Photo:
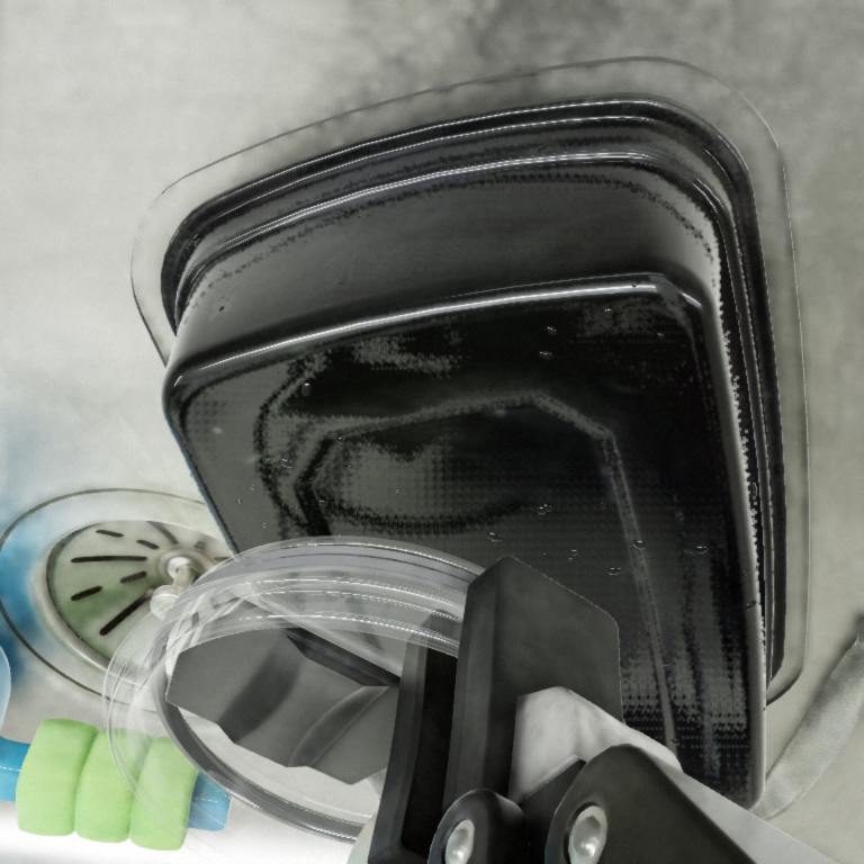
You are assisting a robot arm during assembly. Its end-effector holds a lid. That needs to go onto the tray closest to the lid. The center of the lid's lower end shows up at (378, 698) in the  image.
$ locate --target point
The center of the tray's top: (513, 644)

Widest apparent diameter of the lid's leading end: 444 px
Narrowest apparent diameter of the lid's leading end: 276 px
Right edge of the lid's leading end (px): (601, 727)
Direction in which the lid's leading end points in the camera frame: [0.14, -0.58, 0.80]
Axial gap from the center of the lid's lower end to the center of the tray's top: 37 mm
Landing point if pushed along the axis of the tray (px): (399, 550)

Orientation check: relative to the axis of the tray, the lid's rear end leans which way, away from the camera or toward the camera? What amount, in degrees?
1.5 degrees toward

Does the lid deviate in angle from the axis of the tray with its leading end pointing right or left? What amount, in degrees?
3.8 degrees right

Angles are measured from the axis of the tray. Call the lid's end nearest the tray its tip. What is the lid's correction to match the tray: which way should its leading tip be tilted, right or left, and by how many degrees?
Left, 3.8 degrees

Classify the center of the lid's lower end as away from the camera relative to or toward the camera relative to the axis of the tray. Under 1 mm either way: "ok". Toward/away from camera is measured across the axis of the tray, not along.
Toward

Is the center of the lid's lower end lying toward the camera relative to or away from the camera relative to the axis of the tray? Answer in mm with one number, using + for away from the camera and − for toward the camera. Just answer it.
-29
